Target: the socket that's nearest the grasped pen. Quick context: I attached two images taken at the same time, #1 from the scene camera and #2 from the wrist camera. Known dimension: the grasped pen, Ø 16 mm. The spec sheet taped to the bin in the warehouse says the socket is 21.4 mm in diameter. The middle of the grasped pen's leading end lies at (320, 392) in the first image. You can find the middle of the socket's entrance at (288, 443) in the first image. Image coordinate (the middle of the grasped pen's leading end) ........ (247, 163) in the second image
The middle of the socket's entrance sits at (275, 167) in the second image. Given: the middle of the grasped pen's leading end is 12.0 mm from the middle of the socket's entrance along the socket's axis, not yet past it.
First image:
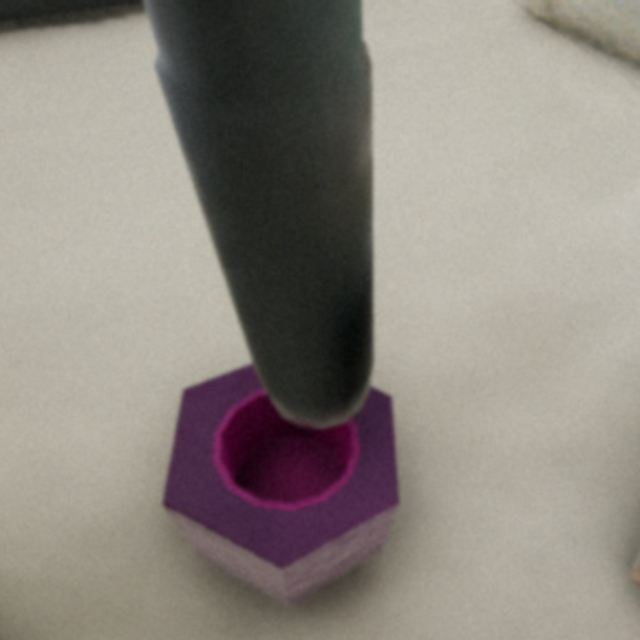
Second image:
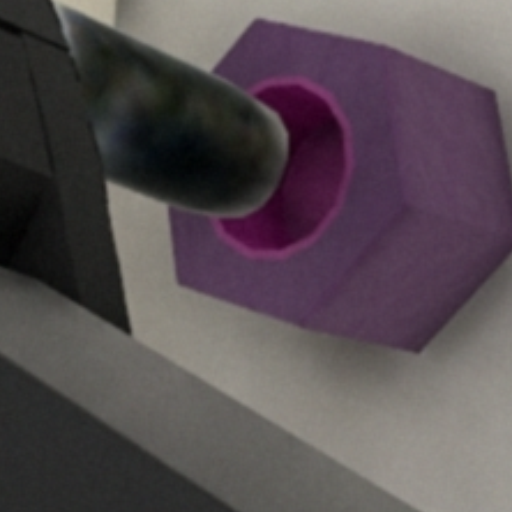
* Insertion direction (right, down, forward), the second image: [0.64, 0.21, 0.74]
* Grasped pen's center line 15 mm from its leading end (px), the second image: (161, 126)
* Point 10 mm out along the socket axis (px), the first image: (285, 410)
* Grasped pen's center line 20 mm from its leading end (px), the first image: (303, 287)
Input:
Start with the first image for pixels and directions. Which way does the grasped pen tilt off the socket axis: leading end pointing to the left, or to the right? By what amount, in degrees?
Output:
Right, 6 degrees
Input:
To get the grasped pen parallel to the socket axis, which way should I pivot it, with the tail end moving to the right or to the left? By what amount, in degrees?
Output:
Right, 6 degrees
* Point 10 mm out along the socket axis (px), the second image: (225, 151)
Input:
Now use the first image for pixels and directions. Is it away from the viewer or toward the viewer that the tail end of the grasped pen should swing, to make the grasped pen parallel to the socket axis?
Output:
Toward
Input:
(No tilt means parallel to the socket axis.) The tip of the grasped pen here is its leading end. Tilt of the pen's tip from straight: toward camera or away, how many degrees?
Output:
Toward, 2°
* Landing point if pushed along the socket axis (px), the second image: (306, 182)
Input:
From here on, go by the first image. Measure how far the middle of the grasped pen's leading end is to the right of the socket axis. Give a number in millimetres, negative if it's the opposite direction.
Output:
5.2
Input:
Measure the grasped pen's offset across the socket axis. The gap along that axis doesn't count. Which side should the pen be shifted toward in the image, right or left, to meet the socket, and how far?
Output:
Left, 5.2 mm
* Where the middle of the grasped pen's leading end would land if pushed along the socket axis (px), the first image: (319, 432)
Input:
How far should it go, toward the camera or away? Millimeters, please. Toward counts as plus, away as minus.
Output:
+1.8 mm
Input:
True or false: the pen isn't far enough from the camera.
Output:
False
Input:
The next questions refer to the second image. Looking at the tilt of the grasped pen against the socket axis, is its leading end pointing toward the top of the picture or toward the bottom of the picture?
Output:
Down
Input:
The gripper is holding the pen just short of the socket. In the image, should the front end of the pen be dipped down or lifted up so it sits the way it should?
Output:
up
